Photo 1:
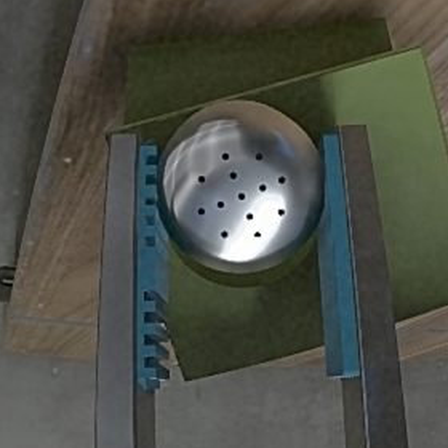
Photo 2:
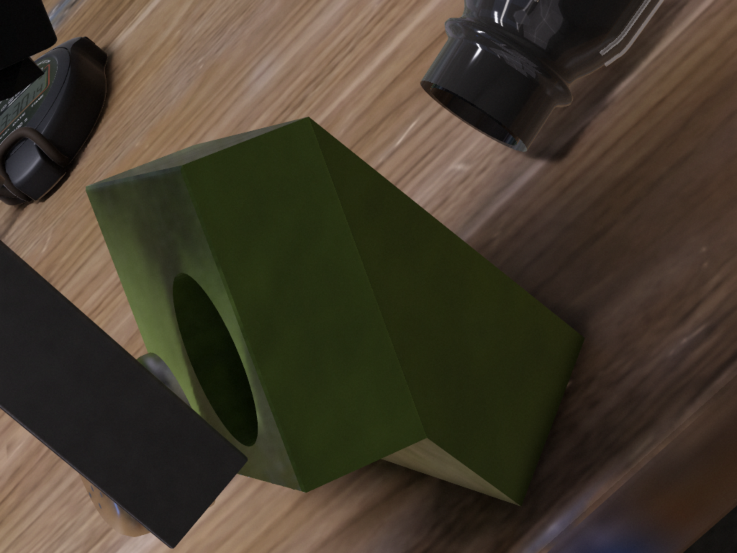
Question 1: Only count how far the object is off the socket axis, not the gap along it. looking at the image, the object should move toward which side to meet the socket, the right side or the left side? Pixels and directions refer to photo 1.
the right side

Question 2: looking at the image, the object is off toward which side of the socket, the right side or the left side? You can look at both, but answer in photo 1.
the left side

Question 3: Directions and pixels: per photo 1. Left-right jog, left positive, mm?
-1.2 mm

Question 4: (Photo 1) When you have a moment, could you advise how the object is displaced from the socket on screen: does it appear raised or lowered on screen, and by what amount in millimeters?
Raised, 10.7 mm

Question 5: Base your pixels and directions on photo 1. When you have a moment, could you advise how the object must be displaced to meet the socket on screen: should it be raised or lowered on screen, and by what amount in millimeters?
Lowered, 10.7 mm
